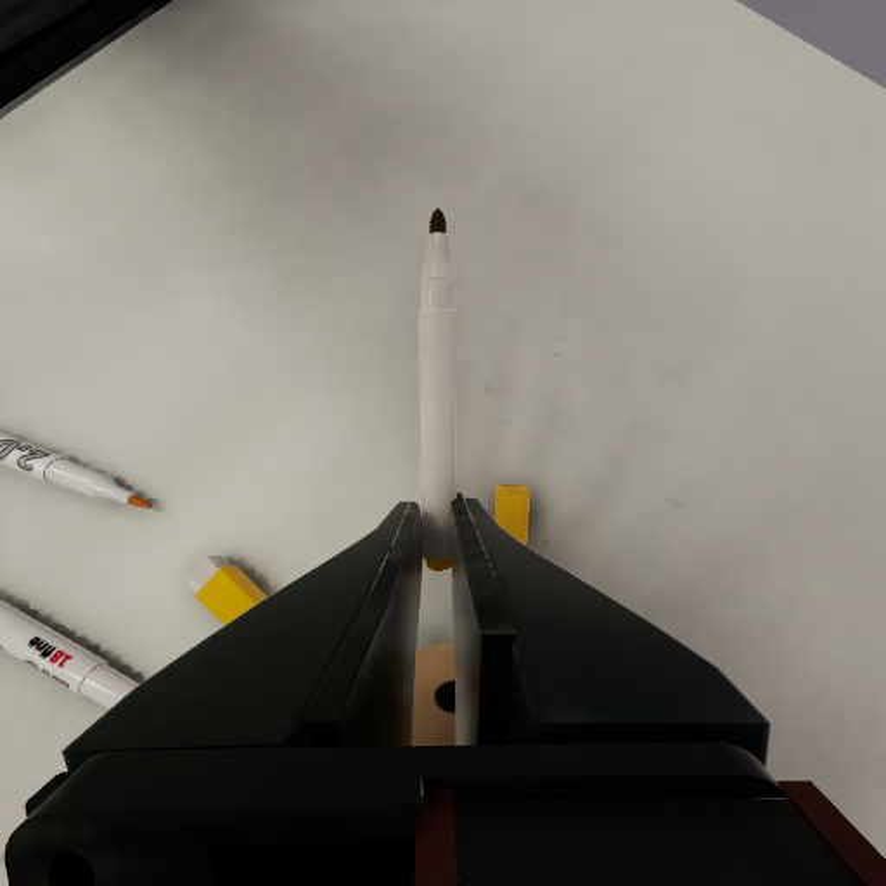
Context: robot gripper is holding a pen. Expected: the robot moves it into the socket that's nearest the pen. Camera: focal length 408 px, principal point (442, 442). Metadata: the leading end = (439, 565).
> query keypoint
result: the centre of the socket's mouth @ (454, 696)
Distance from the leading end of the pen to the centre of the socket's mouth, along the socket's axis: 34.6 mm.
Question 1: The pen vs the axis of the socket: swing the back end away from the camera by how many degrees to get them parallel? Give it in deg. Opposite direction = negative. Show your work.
If it were straight, the pen would be seen about 61° from end-on
It's seen about 58° from end-on
Its back end leans 61 - 58 = 3° toward the camera, so its leading end points away from the camera
Final answer: 3

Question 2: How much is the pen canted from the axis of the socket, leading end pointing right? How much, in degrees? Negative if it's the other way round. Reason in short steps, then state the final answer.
Leading end at (439, 565)
50 mm back along its center line: (438, 381)
If it were straight, that would be at (435, 380)
The difference has a component of 2.8 px right
At about 4.1 px/mm, that's 2.8 / 4.1 = 0.7 mm
Its back end leans asin(0.7 / 50) = 1° that way, so its leading end points left
Final answer: -1

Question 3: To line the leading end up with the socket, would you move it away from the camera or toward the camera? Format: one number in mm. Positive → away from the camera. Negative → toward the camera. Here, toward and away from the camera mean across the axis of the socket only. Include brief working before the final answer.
Leading end at (439, 565), socket at (454, 696)
Gap along the axis ≈ 34.6 mm
Pushed straight in, it lands at (441, 672)
Its miss has a component of 23.3 px away from the camera
Scale that way ≈ 2.83 px/mm
Offset = 23.3 / 2.83 = 8.2 mm
Final answer: -8.2

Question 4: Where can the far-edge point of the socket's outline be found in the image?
(453, 681)

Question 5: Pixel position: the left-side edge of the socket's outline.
(436, 696)

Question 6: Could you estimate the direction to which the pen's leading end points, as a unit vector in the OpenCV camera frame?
[0.00, 0.97, 0.26]
